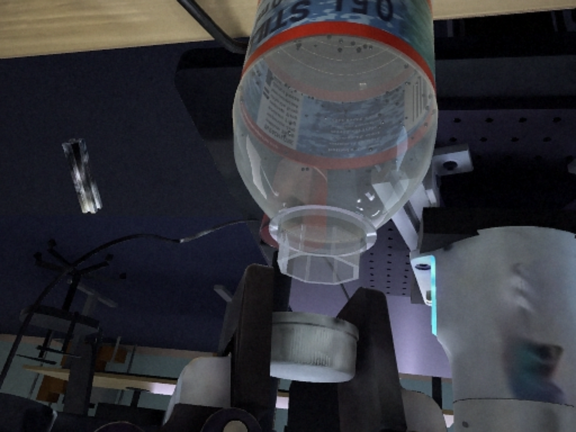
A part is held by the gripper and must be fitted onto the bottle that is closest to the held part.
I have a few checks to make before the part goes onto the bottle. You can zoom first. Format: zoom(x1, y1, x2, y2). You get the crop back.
zoom(200, 220, 380, 400)
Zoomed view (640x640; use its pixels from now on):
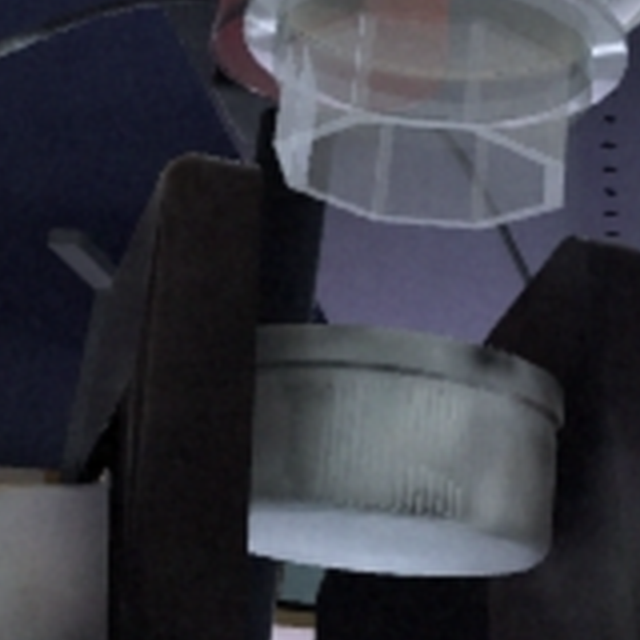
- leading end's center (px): (374, 378)
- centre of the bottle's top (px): (420, 176)
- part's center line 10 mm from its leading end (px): (362, 513)
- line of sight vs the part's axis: 76 degrees
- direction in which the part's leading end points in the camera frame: [0.10, -0.88, 0.47]
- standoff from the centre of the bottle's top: 14 mm
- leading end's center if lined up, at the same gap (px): (401, 360)
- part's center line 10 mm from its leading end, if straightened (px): (359, 513)
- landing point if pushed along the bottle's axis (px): (393, 201)

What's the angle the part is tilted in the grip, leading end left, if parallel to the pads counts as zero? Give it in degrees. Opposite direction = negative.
0

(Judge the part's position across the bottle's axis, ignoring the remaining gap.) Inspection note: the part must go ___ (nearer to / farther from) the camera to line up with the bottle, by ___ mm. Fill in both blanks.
Nearer to, 6 mm

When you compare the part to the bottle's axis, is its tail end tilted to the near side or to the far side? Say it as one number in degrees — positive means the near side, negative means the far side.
0

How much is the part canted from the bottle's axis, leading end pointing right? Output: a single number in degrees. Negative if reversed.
-1
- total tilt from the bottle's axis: 1 degree
